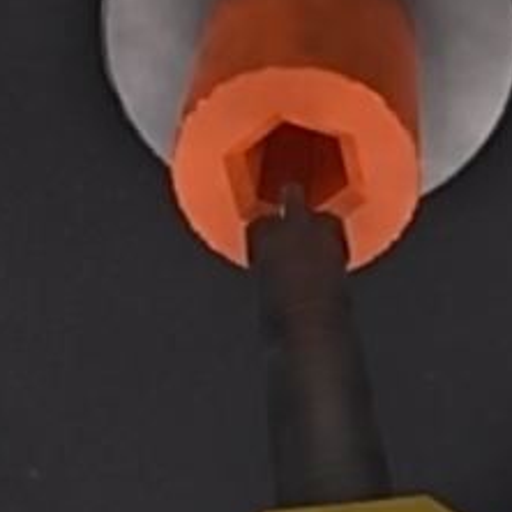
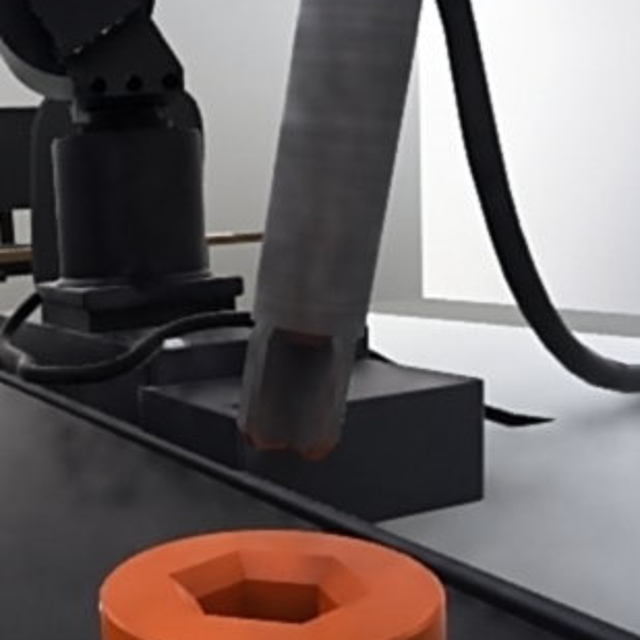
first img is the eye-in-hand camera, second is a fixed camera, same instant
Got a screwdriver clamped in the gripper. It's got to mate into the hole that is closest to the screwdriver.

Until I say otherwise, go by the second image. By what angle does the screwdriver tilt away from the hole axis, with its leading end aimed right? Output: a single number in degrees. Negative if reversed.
-11
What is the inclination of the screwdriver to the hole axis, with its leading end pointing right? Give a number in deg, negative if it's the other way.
-11
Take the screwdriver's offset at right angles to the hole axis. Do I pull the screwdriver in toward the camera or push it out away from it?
Pull it in toward the camera, 0.8 mm.
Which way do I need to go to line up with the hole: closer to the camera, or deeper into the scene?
Closer to the camera.
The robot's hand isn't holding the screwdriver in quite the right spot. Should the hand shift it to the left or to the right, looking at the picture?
It should shift it to the left.
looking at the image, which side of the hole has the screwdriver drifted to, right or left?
right
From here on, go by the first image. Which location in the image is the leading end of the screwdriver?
(293, 220)
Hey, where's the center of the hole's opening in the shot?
(295, 178)
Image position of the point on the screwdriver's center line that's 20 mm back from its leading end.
(306, 313)
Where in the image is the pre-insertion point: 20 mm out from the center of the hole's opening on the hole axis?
(283, 285)
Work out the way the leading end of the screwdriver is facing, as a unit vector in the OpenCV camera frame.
[-0.16, -0.28, 0.95]
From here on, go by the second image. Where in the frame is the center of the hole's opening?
(266, 583)
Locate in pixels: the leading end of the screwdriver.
(286, 445)
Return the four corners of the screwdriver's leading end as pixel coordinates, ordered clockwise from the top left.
(247, 427), (335, 443), (330, 466), (234, 447)
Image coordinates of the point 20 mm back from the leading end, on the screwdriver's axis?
(327, 200)
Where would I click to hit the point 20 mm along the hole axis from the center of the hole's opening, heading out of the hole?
(257, 345)
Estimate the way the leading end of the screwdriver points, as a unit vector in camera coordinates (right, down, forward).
[-0.12, 0.97, 0.20]
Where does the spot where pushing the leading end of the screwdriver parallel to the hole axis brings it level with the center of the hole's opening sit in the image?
(291, 579)
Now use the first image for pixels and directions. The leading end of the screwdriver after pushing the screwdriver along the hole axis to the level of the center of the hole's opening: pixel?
(299, 161)
